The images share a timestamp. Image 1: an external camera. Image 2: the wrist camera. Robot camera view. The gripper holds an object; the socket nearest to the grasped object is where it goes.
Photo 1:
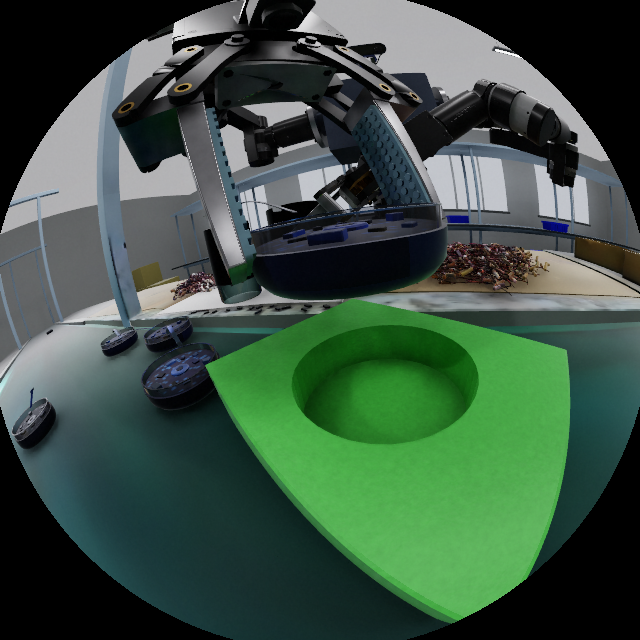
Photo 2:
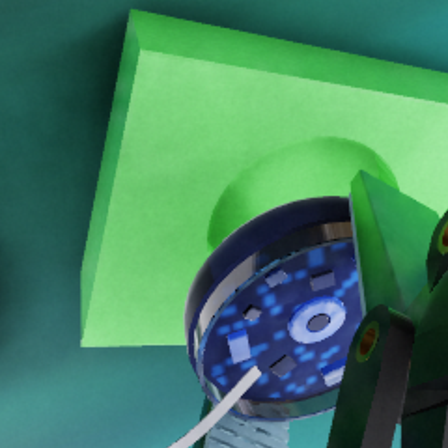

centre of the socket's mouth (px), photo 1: x=385, y=365
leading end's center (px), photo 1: x=351, y=268
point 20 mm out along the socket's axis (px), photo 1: x=383, y=314
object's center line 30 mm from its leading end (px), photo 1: x=337, y=183
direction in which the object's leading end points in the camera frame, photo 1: [0.19, 0.87, 0.45]
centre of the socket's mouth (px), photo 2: x=308, y=226
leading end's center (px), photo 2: x=299, y=280
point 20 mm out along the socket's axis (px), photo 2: x=328, y=263
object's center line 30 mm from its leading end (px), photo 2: x=338, y=367
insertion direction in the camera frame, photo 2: [-0.34, -0.44, 0.83]
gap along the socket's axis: 33 mm
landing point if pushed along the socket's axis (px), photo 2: x=269, y=215
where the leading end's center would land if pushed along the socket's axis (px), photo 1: x=360, y=349
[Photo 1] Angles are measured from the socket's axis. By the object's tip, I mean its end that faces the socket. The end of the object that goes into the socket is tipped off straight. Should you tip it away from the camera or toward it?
toward
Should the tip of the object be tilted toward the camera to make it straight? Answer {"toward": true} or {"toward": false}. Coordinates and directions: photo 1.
{"toward": true}
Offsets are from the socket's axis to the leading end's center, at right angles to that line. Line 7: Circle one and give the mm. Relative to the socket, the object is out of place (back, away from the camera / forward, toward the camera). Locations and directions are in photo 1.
Back, away from the camera, 12 mm
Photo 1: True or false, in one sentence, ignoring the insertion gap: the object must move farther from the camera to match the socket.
False, it must not move farther from the camera.
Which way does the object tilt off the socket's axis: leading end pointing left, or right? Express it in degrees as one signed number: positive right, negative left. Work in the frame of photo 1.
1
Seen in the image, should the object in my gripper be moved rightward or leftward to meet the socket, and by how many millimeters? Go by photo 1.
Rightward, 9 mm
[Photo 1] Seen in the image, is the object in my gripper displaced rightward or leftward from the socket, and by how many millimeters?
Leftward, 9 mm
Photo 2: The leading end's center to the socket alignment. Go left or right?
right
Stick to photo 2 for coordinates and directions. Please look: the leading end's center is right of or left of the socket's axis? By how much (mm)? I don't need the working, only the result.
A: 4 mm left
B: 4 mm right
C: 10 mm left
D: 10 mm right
C
